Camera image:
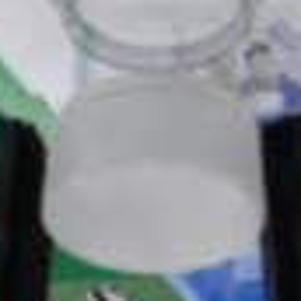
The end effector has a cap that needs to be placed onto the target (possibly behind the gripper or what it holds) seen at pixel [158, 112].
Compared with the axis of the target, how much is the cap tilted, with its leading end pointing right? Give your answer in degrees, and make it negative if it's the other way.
1
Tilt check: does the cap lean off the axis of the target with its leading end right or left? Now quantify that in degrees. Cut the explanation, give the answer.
Right, 1°
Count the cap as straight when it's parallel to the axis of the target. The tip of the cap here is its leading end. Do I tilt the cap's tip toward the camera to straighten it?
Yes.
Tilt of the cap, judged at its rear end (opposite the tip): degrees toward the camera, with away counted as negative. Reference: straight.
8°
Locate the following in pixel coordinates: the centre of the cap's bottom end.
(155, 137)
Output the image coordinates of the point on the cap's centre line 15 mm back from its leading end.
(154, 208)
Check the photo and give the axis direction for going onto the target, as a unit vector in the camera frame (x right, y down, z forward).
[-0.01, -0.82, 0.57]
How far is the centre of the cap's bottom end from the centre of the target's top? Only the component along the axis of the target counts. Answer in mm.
5.4 mm
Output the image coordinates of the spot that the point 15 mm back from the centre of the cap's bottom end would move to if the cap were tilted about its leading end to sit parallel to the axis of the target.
(155, 213)
